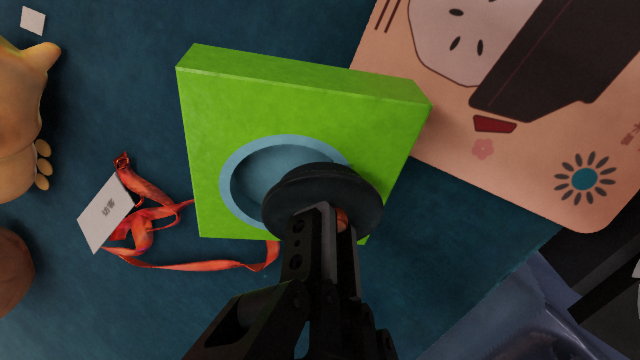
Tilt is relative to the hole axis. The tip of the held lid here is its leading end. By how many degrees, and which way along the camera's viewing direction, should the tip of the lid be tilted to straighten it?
4° away from the camera

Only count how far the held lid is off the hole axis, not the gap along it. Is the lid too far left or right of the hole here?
right

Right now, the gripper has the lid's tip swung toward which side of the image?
Right

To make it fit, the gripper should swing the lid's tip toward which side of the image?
Left
